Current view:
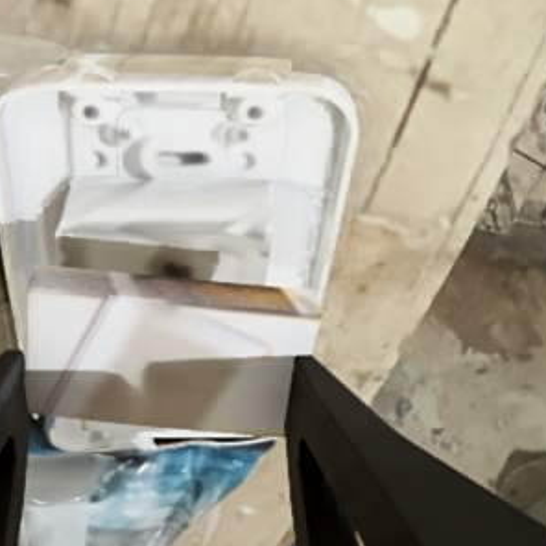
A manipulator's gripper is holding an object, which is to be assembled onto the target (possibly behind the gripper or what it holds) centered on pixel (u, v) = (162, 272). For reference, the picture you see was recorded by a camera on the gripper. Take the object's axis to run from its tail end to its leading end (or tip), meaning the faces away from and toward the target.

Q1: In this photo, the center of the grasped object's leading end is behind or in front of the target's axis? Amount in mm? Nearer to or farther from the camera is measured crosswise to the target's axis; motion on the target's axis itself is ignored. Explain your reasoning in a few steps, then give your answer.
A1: Leading end at (165, 347), target at (162, 272)
Gap along the axis ≈ 33.6 mm
Pushed straight on, it lands at (166, 227)
Its miss has a component of 44.3 px toward the viewer
Scale that way ≈ 3.67 px/mm
Offset = 44.3 / 3.67 = 12.1 mm
Answer: In front, 12.1 mm

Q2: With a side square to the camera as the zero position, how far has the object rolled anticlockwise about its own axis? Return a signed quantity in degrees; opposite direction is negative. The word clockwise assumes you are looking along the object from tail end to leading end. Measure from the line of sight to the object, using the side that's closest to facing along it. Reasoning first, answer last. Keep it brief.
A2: Across its leading end, its midline runs from (30, 333) to (296, 358)
Square to the camera, that would run from (30, 348) to (299, 344)
So it's rolled about 7° clockwise
Answer: -7

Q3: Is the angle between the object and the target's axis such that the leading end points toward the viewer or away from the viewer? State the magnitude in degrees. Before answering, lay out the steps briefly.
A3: If it were straight, the object would be seen about 47° from end-on
It's seen about 34° from end-on
Its tail end leans 47 - 34 = 13° toward the viewer, so its leading end points away from the viewer
Answer: Away, 13°

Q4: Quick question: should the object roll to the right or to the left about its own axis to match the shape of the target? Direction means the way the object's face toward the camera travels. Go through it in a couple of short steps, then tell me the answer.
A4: Across its leading end, its midline runs from (30, 333) to (296, 358)
Matched to the target, that would run from (30, 344) to (298, 348)
So it's rolled about 6° to the right
Answer: Left

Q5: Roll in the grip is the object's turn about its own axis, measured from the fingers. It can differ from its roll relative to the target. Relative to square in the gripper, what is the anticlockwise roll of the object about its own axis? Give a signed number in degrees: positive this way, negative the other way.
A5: -6

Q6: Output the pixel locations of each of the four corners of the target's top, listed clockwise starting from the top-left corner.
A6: (52, 227), (274, 232), (262, 312), (61, 308)

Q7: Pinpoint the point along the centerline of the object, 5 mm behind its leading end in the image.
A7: (165, 364)

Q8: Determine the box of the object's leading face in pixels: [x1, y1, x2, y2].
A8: [29, 261, 313, 419]

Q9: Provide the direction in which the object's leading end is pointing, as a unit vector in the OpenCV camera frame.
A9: [-0.04, -0.44, 0.90]

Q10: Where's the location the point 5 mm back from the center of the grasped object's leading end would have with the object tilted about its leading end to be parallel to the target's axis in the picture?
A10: (164, 369)
